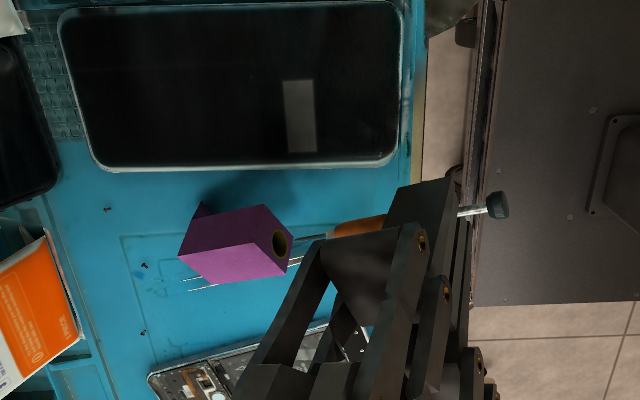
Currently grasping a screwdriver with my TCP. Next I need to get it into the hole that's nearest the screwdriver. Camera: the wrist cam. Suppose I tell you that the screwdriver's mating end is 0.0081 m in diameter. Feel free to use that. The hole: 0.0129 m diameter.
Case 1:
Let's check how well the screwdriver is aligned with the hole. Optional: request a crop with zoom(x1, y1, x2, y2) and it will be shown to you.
zoom(250, 210, 380, 340)
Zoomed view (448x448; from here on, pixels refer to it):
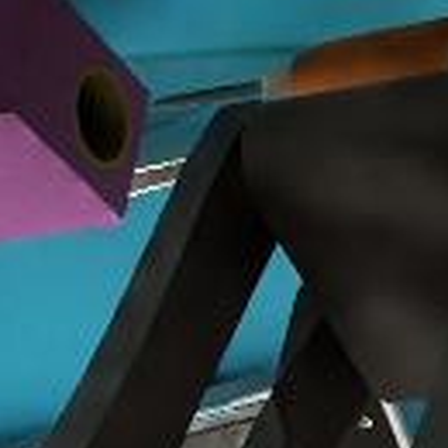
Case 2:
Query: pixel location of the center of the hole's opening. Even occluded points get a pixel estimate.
[102, 117]
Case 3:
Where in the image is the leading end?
[150, 105]
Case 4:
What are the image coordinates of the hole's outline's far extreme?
[125, 113]
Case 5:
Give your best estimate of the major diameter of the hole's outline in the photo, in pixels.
90
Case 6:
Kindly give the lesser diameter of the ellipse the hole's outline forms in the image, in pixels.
47
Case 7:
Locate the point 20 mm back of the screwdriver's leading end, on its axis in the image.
[269, 85]
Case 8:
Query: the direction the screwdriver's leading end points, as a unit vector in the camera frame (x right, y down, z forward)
[-0.83, 0.19, 0.53]
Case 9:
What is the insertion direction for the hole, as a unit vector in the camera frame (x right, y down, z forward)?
[-0.88, 0.19, 0.44]
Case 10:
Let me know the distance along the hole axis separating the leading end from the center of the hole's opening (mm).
8.3
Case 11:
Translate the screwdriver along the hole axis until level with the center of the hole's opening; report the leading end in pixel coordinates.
[101, 114]
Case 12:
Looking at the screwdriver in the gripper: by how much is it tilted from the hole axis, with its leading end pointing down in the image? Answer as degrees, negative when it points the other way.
0
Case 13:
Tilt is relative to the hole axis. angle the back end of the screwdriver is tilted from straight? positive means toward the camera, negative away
+6°
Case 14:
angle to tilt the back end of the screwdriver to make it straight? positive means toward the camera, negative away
-6°
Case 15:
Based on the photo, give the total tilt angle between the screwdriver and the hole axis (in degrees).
6
